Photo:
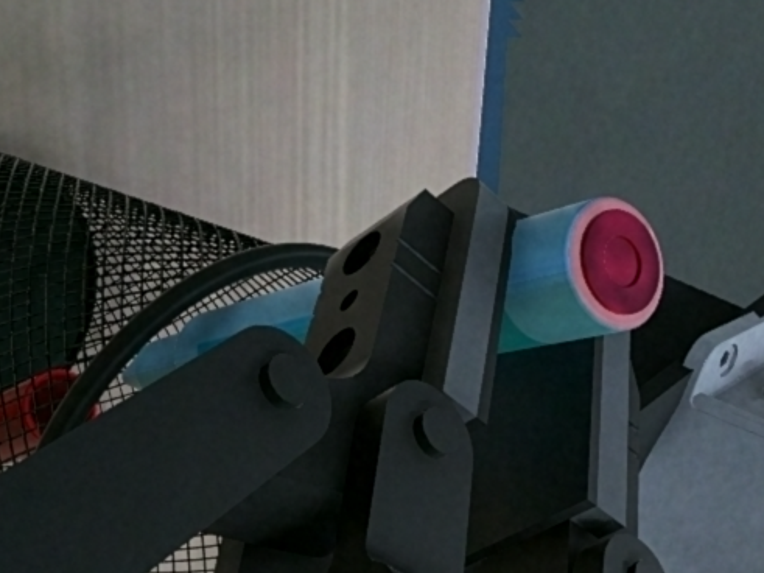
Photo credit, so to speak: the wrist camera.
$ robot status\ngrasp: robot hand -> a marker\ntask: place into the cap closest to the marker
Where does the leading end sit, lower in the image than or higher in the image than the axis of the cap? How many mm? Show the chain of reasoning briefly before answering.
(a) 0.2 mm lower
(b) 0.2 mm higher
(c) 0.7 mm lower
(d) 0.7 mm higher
Leading end at (128, 377), cap at (62, 407)
Gap along the axis ≈ 28.4 mm
Pushed straight in, it lands at (61, 403)
Its miss has a component of 3.6 px up in the image
Scale that way ≈ 4.82 px/mm
Offset = 3.6 / 4.82 = 0.7 mm
=> d
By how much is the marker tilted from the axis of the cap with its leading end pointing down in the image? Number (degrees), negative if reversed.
-4
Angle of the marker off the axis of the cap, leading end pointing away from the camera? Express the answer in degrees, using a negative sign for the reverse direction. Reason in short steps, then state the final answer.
If it were straight, the marker would be seen about 30° from end-on
It's seen about 25° from end-on
Its rear end leans 30 - 25 = 5° toward the camera, so its leading end points away from the camera
=> 5
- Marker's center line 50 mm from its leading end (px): (258, 346)
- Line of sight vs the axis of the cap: 28°
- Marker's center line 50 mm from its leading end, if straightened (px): (275, 319)
